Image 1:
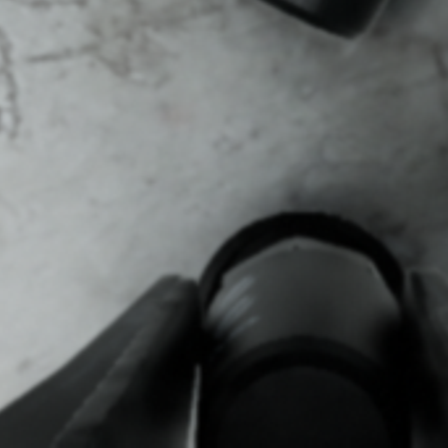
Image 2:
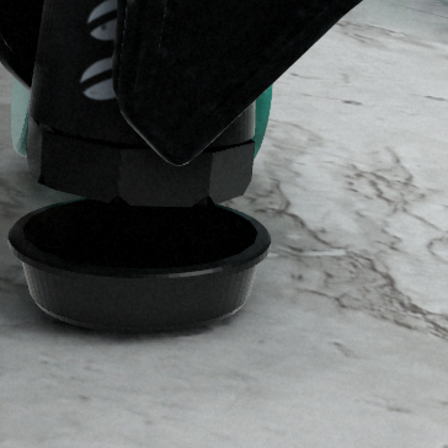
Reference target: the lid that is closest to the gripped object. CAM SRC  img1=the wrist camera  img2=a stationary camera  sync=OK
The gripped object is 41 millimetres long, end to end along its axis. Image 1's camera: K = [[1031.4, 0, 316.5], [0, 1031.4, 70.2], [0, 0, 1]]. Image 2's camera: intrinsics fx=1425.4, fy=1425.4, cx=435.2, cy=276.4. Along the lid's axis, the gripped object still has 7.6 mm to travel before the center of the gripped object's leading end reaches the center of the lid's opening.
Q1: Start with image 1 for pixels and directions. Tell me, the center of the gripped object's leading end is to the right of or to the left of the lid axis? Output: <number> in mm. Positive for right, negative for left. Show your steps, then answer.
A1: Leading end at (305, 332), lid at (303, 323)
Gap along the axis ≈ 7.6 mm
Pushed straight in, it lands at (305, 320)
Its miss has a component of 2.0 px right
Scale that way ≈ 6.17 px/mm
Offset = 2.0 / 6.17 = 0.3 mm
Answer: 0.3

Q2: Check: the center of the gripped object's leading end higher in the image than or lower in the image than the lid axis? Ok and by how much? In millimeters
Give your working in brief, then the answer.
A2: Leading end at (305, 332), lid at (303, 323)
Gap along the axis ≈ 7.6 mm
Pushed straight in, it lands at (305, 320)
Its miss has a component of 3.4 px toward the top of the picture
Scale that way ≈ 6.17 px/mm
Offset = 3.4 / 6.17 = 0.6 mm
Answer: 0.6 mm higher

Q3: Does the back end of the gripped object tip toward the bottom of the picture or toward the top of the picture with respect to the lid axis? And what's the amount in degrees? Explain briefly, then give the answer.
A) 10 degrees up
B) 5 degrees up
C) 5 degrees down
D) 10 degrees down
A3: Leading end at (305, 332)
30 mm back along its center line: (303, 411)
If it were straight, that would be at (303, 393)
The difference has a component of 18.8 px toward the bottom of the picture
At about 7.95 px/mm, that's 18.8 / 7.95 = 2.4 mm
Its back end leans asin(2.4 / 30) = 5° that way, so its leading end points toward the top of the picture
Answer: C
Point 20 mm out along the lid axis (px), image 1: (302, 358)
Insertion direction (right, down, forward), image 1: [0.00, 0.00, 1.00]
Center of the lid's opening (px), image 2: (142, 230)
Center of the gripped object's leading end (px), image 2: (137, 178)
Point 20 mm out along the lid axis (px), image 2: (143, 91)
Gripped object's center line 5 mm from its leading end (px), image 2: (140, 143)
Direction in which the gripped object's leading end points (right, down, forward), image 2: [-0.14, 0.95, 0.28]
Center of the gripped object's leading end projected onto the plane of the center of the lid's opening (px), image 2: (137, 230)

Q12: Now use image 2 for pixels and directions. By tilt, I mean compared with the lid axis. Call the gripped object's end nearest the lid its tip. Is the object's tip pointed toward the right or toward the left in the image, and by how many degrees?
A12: Toward the left, 4°
